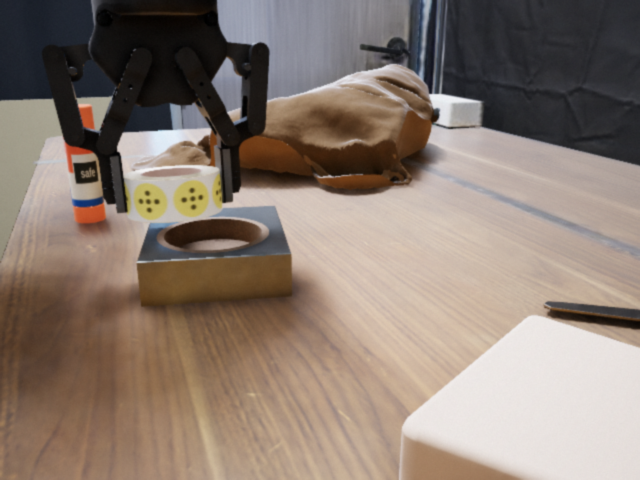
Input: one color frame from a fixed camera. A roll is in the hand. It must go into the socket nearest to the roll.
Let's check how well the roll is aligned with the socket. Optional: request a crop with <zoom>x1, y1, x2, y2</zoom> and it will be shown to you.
<zoom>10, 120, 300, 410</zoom>
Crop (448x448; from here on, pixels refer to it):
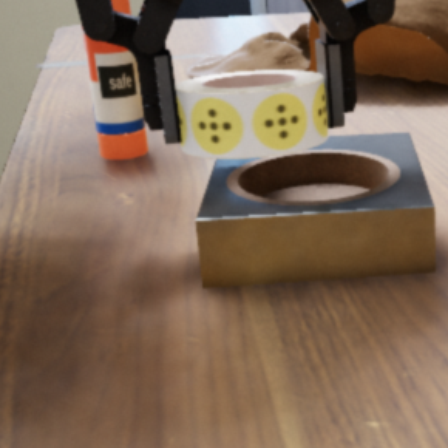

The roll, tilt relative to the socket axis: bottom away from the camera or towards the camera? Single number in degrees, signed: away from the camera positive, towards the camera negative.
-5

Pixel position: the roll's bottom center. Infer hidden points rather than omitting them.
(256, 142)

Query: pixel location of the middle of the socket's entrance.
(314, 175)

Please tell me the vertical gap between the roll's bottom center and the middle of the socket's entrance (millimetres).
17.6 mm

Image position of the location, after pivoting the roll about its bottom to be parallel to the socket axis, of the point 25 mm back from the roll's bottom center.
(251, 86)

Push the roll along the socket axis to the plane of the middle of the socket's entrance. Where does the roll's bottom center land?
(259, 179)

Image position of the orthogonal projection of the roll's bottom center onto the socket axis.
(312, 138)
